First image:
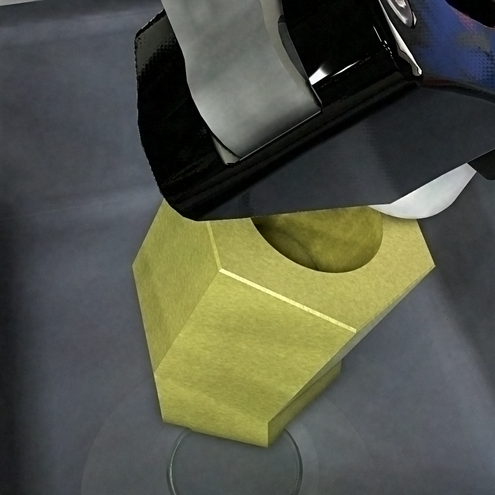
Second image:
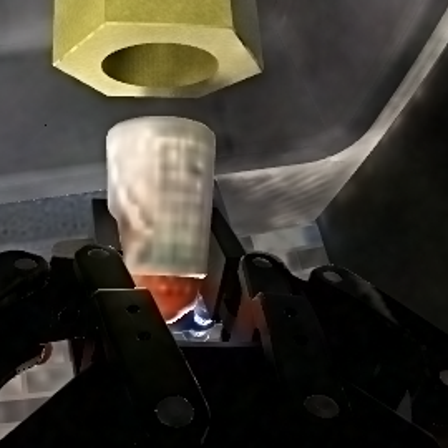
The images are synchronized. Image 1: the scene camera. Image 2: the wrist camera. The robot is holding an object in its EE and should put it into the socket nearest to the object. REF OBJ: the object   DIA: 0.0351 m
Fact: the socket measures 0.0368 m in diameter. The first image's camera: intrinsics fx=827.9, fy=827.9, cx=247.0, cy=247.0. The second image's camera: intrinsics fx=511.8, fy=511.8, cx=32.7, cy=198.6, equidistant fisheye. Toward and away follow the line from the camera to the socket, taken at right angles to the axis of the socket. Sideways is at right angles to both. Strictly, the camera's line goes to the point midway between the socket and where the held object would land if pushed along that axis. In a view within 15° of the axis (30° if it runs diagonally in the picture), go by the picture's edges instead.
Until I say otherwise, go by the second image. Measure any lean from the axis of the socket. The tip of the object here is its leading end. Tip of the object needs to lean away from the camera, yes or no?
No
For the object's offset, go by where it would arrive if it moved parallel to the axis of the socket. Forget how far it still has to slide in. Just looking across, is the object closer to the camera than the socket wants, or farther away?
farther away
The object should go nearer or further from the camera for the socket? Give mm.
Nearer, 11 mm.
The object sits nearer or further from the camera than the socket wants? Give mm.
Further, 11 mm.
